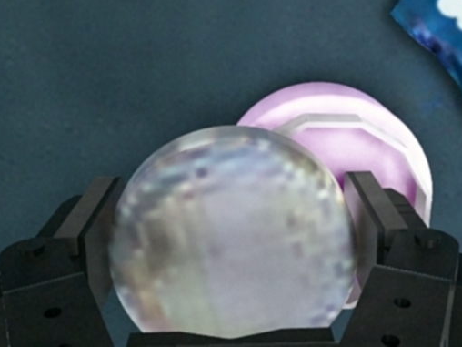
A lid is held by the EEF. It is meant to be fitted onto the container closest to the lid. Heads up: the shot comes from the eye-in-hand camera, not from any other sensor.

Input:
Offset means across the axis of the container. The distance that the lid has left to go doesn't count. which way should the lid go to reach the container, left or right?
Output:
right
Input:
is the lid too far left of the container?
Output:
yes
